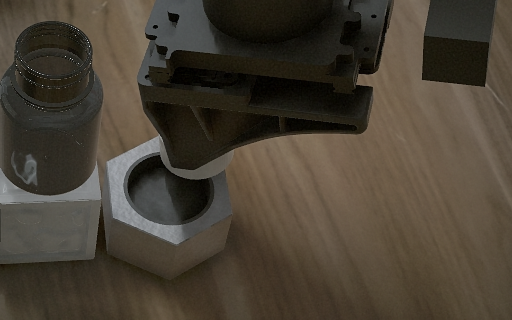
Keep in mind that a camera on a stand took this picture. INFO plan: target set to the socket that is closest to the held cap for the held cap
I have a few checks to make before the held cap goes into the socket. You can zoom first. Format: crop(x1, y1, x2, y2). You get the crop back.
crop(60, 0, 320, 260)
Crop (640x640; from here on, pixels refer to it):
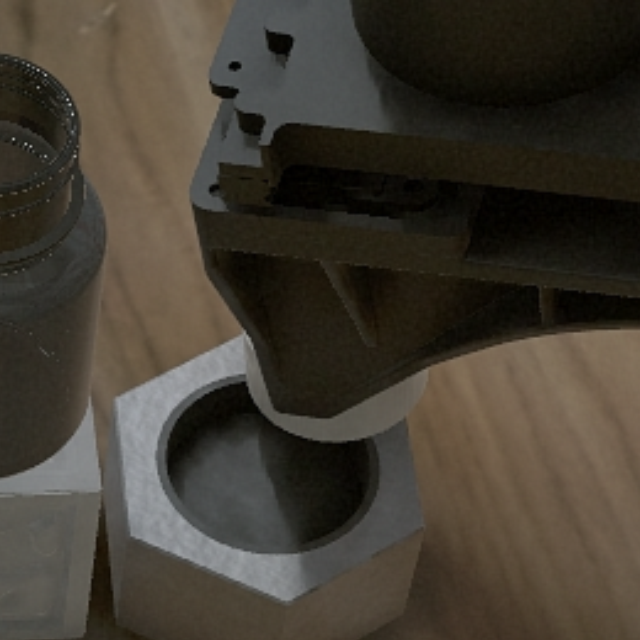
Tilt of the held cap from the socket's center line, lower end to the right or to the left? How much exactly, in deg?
Right, 9°
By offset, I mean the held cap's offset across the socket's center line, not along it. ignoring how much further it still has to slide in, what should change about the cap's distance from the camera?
make it closer
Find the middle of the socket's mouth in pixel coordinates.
[268, 462]
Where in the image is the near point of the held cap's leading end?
[324, 441]
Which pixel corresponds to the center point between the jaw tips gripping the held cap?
[330, 336]
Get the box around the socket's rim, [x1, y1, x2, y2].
[165, 380, 369, 546]
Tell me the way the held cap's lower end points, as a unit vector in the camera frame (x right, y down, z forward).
[0.00, 0.62, 0.78]
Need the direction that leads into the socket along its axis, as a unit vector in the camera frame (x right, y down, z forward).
[-0.16, 0.61, 0.78]
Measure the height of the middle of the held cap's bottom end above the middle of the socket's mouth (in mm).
8 mm
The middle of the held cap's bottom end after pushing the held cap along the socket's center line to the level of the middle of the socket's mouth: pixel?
[332, 394]
